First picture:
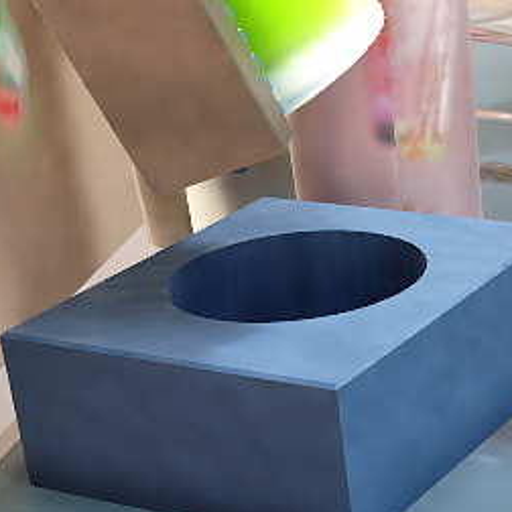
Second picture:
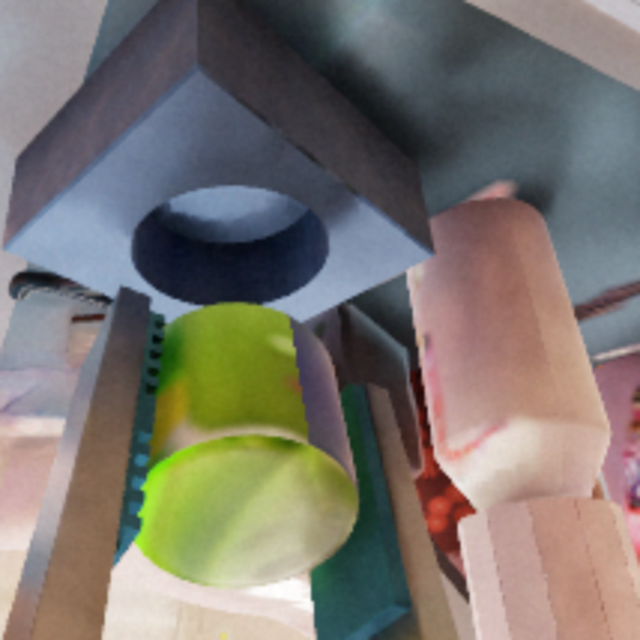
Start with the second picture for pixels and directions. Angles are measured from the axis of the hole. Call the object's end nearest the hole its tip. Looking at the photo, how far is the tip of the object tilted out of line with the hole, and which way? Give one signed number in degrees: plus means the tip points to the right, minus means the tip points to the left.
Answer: -2.2°

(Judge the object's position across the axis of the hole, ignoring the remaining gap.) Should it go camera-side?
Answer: Yes.

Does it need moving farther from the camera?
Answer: No.

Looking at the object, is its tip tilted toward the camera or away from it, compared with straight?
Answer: away

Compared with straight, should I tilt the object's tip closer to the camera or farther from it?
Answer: Closer to the camera.
